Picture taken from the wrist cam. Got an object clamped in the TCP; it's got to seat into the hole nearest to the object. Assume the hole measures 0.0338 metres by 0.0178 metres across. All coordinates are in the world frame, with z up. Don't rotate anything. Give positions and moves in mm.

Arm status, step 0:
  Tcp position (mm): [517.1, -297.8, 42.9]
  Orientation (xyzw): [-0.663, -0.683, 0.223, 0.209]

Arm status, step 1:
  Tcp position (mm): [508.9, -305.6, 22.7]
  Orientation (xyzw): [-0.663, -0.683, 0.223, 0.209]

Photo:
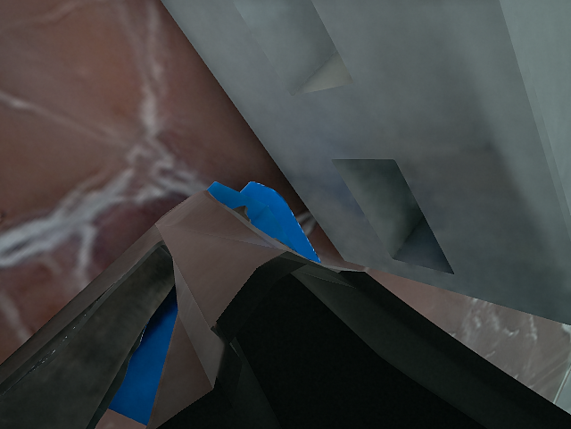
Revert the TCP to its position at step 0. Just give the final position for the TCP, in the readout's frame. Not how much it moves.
[517.1, -297.8, 42.9]
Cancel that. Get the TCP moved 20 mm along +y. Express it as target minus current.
[0.0, 20.0, 0.0]
